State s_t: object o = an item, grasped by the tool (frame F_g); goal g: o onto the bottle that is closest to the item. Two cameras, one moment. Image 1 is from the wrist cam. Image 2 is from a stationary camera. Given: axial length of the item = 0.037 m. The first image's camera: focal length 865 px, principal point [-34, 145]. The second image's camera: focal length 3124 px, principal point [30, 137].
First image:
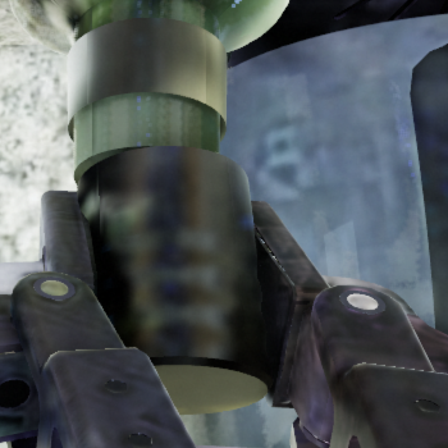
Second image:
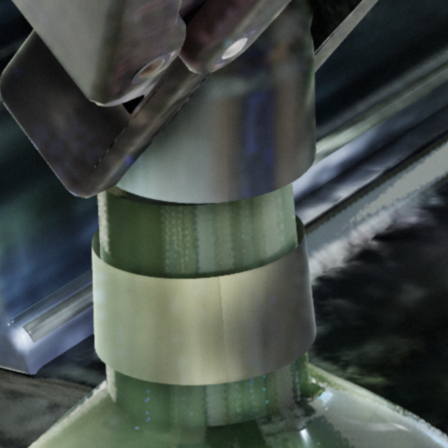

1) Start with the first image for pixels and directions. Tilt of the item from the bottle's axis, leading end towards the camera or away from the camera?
Away
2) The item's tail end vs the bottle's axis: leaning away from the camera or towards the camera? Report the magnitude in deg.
4° towards
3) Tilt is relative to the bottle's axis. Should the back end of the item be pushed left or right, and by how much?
Left, 3°
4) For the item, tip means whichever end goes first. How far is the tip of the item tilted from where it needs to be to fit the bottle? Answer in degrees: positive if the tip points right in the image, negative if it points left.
-3°
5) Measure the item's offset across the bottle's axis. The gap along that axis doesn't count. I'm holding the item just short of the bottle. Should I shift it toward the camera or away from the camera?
I should shift it away from the camera.
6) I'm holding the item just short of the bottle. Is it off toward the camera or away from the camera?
It's off toward the camera.
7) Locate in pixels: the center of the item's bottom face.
[161, 189]
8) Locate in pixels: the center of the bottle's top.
[145, 179]
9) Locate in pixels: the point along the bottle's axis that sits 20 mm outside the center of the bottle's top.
[145, 279]
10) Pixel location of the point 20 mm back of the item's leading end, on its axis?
[167, 291]
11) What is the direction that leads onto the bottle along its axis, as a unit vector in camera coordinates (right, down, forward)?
[0.09, -0.89, 0.44]
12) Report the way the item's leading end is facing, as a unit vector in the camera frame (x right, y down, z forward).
[0.06, -0.85, 0.52]
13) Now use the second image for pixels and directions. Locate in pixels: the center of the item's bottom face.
[205, 153]
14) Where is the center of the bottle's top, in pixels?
[193, 168]
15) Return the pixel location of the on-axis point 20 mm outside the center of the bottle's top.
[183, 35]
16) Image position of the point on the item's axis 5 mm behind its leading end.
[204, 121]
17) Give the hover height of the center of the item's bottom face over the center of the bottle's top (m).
0.0040
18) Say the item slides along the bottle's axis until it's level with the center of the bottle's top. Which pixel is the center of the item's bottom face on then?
[207, 180]
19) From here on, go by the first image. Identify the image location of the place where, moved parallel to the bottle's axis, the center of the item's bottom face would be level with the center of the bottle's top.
[160, 169]
